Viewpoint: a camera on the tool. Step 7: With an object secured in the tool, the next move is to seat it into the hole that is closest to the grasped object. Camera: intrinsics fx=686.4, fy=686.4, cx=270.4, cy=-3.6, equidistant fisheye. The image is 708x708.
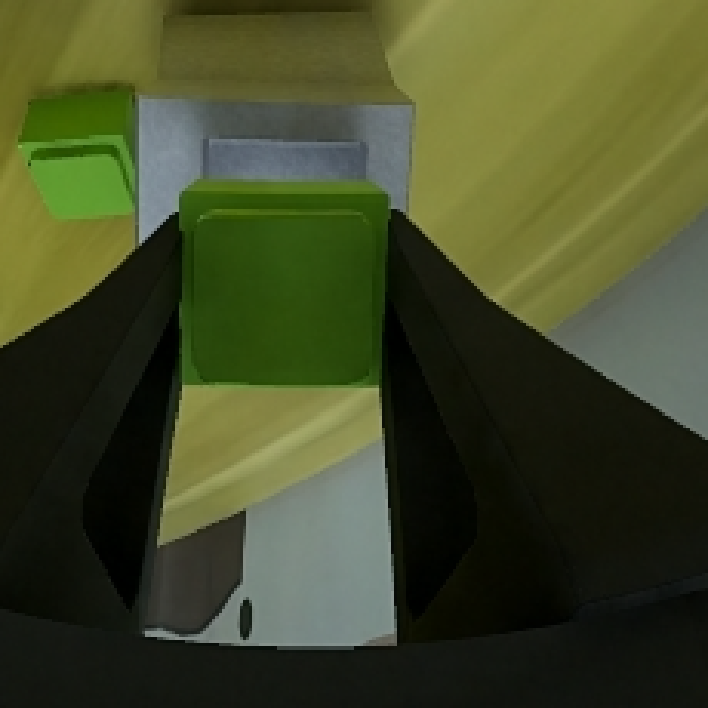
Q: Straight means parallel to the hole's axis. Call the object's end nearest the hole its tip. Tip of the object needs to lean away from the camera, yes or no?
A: No
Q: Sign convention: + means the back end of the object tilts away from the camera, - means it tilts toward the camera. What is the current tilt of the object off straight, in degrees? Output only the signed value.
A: -9.8
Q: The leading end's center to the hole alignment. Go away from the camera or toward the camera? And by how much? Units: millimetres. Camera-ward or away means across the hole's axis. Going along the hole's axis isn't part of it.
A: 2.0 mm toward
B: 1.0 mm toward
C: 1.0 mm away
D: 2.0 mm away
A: A
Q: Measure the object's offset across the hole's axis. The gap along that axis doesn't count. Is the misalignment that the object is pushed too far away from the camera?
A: Yes
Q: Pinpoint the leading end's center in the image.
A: [283, 267]
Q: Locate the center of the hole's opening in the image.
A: [282, 219]
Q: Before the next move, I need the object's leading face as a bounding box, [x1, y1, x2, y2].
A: [194, 178, 373, 348]
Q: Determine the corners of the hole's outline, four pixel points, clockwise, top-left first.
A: [201, 137], [368, 142], [359, 293], [201, 289]
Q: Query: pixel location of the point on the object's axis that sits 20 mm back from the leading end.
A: [283, 296]
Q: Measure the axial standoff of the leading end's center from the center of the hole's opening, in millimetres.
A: 21.1 mm
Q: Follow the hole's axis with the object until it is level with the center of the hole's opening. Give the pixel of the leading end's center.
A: [282, 228]
